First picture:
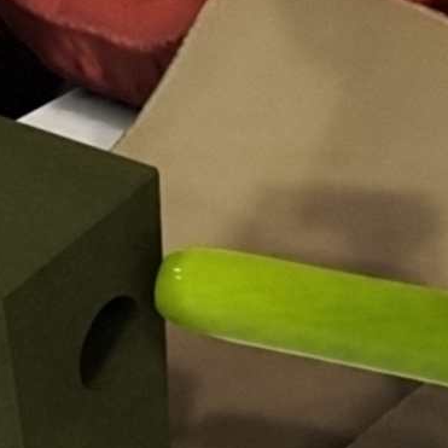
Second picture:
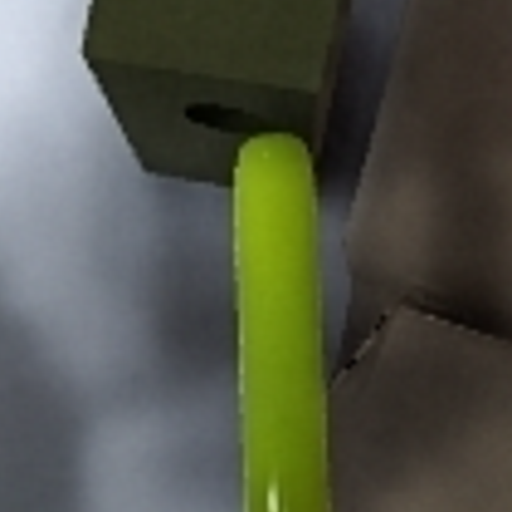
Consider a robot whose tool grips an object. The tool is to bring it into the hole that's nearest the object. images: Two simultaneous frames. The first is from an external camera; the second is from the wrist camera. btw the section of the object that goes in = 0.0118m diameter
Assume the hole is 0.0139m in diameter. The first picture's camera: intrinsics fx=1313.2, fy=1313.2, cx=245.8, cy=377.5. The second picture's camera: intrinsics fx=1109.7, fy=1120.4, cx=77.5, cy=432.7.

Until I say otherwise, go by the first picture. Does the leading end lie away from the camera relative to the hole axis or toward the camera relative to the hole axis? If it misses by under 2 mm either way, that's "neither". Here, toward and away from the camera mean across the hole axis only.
neither
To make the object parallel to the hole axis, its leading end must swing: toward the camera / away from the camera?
away
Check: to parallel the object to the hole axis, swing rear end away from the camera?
no
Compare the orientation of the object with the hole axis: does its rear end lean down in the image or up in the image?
up
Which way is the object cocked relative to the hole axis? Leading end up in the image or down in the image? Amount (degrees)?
down, 9 degrees
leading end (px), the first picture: (162, 282)
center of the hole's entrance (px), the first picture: (110, 344)
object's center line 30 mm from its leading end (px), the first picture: (382, 325)
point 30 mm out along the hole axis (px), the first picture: (306, 422)
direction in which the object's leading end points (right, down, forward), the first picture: [-0.96, -0.20, 0.20]
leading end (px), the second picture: (272, 139)
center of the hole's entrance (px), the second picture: (227, 120)
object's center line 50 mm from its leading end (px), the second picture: (287, 486)
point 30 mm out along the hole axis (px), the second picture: (186, 314)
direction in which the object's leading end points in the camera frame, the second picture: [-0.05, -1.00, 0.00]
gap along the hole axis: 3.6 mm
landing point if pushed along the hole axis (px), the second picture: (277, 114)
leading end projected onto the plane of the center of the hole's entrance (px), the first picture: (140, 273)
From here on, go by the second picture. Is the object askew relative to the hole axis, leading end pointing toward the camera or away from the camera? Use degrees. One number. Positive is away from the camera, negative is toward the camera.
0
